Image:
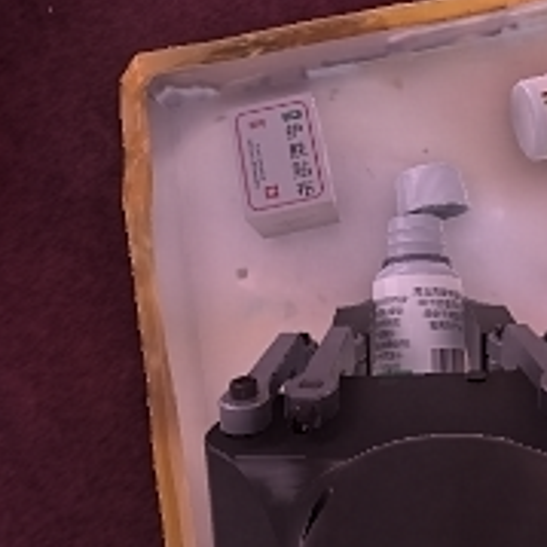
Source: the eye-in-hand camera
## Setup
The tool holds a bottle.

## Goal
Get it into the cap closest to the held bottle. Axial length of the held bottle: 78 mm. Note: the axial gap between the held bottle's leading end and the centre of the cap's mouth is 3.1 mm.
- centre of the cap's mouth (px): (434, 213)
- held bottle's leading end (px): (415, 222)
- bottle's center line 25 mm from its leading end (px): (417, 285)
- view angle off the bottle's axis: 72°
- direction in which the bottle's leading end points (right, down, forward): [-0.01, -0.94, 0.35]
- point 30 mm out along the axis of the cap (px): (447, 288)
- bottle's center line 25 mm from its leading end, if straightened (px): (425, 285)
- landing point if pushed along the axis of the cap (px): (413, 215)

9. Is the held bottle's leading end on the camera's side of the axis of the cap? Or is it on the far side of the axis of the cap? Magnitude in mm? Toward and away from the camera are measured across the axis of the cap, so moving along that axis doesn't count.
Hard to tell from this view: somewhere between 18.0 mm to the camera's side and 3.0 mm to the far side. A closer look or another angle would help.

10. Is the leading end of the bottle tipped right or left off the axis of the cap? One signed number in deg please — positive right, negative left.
7

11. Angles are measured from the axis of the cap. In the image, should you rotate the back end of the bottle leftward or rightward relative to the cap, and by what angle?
Rightward, 7°
